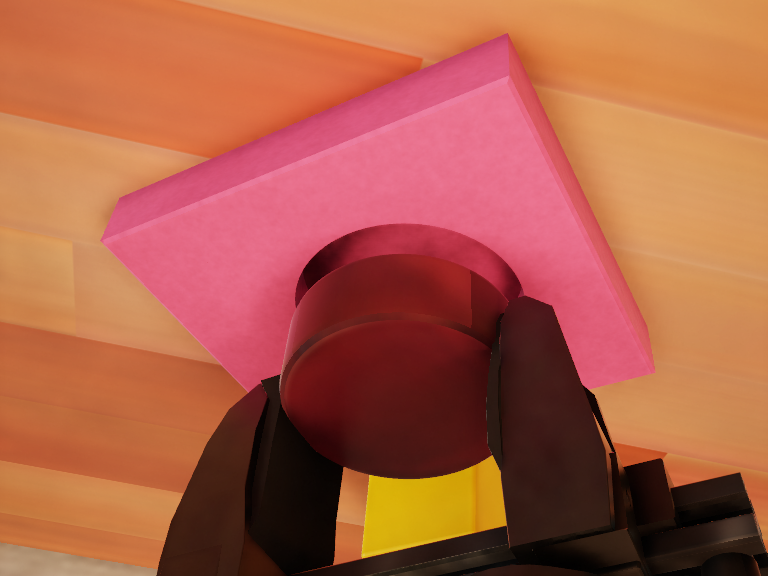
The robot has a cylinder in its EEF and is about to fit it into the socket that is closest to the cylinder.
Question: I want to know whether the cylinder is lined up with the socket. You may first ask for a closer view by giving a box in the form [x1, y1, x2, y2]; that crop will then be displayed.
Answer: [180, 60, 650, 530]
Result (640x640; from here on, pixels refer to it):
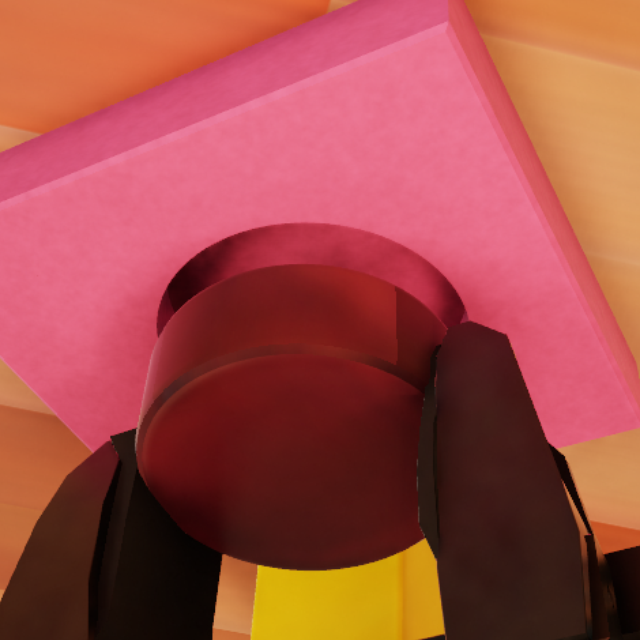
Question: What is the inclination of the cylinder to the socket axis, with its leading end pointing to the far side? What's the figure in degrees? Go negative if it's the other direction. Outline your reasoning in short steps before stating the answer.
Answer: Leading end at (307, 379)
10 mm back along its center line: (304, 434)
If it were straight, that would be at (302, 437)
The difference has a component of 3.5 px to the near side
At about 4.92 px/mm, that's 3.5 / 4.92 = 0.7 mm
Its rear end leans asin(0.7 / 10) = 4° that way, so its leading end points to the far side
Final answer: 4
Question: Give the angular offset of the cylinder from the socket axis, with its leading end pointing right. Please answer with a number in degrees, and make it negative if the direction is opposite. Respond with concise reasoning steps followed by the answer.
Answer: Leading end at (307, 379)
10 mm back along its center line: (304, 434)
If it were straight, that would be at (302, 437)
The difference has a component of 1.4 px right
At about 7.79 px/mm, that's 1.4 / 7.79 = 0.2 mm
Its rear end leans asin(0.2 / 10) = 1° that way, so its leading end points left
Final answer: -1
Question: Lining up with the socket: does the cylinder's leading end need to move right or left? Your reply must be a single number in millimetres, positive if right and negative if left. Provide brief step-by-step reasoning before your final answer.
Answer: Leading end at (307, 379), socket at (312, 341)
Gap along the axis ≈ 8.8 mm
Pushed straight in, it lands at (310, 332)
Its miss has a component of 2.3 px left
Scale that way ≈ 7.15 px/mm
Offset = 2.3 / 7.15 = 0.3 mm
Final answer: 0.3
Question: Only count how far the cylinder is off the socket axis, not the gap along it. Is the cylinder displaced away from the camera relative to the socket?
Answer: No
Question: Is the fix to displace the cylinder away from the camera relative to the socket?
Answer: Yes
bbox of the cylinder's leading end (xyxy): [151, 258, 464, 482]
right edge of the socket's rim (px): (469, 353)
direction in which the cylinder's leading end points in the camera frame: [0.05, -0.66, 0.75]
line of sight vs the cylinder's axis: 44°
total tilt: 4°
